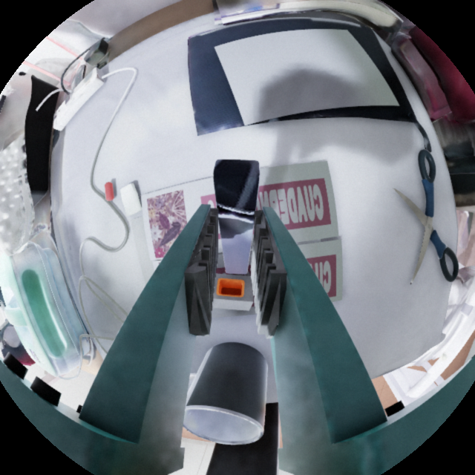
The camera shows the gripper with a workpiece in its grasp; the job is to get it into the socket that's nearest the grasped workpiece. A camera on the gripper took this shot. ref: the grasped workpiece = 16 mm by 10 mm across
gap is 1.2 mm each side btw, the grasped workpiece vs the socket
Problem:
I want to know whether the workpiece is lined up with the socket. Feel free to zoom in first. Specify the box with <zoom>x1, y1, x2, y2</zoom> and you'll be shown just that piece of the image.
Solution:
<zoom>170, 210, 270, 310</zoom>
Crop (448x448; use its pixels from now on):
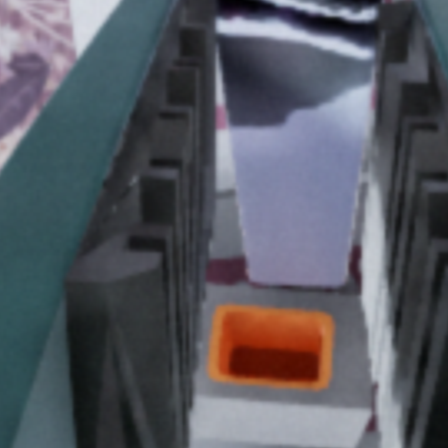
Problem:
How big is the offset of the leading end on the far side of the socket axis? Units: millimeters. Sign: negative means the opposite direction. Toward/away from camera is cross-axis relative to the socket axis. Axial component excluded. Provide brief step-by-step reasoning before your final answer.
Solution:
Leading end at (298, 259), socket at (271, 346)
Gap along the axis ≈ 16.1 mm
Pushed straight in, it lands at (297, 292)
Its miss has a component of 54.3 px away from the camera
Scale that way ≈ 5.22 px/mm
Offset = 54.3 / 5.22 = 10.4 mm
=> 10.4
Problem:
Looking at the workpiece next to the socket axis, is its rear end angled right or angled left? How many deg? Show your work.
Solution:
Leading end at (298, 259)
50 mm back along its center line: (298, 96)
If it were straight, that would be at (303, 94)
The difference has a component of 5.0 px left
At about 8.75 px/mm, that's 5.0 / 8.75 = 0.6 mm
Its rear end leans asin(0.6 / 50) = 1° that way, so its leading end points right
=> left, 1 degree
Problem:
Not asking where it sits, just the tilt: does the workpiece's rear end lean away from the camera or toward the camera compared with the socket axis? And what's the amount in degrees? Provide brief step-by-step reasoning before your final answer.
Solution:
Leading end at (298, 259)
50 mm back along its center line: (298, 96)
If it were straight, that would be at (303, 94)
The difference has a component of 1.4 px toward the camera
At about 7.34 px/mm, that's 1.4 / 7.34 = 0.2 mm
Its rear end leans asin(0.2 / 50) = 0° that way
=> 0 degrees
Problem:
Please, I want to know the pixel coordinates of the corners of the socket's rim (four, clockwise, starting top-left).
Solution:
(223, 309), (324, 318), (320, 383), (216, 375)
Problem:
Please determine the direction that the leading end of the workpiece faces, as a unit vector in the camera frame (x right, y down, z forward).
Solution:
[0.00, 0.51, 0.86]
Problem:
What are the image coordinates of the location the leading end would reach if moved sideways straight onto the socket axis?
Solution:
(269, 319)
